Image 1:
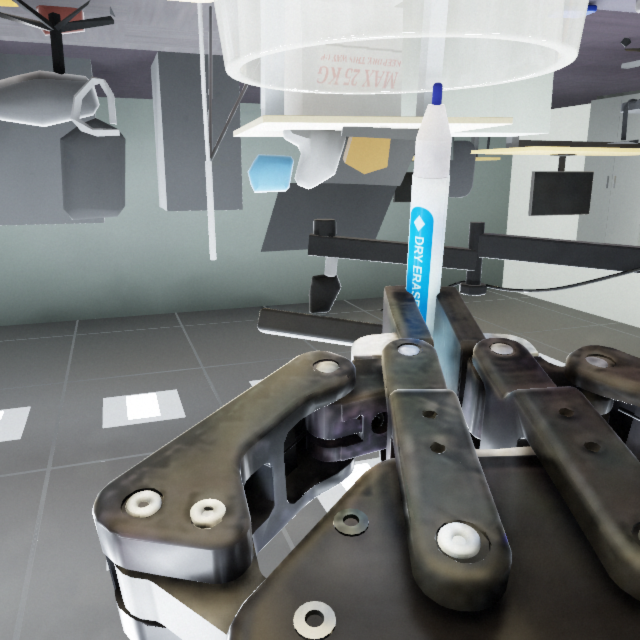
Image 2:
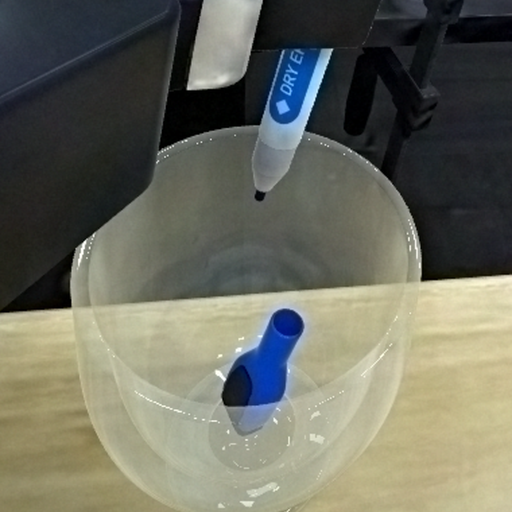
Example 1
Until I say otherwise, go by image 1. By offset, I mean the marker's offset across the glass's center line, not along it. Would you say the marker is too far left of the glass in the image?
No

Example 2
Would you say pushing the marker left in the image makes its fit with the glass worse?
No

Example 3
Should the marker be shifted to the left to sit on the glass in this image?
Yes

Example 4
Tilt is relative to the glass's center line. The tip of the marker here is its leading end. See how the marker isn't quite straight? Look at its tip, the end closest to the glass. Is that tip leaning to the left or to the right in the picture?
Right

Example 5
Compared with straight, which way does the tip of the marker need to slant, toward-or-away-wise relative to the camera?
Away from the camera

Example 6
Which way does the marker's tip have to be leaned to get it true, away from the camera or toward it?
Away

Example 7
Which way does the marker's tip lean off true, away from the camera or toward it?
Toward

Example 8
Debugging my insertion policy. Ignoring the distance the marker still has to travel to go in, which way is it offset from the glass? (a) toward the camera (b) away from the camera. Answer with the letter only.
b

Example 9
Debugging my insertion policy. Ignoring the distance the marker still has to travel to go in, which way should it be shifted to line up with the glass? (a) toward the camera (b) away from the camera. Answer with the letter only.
a
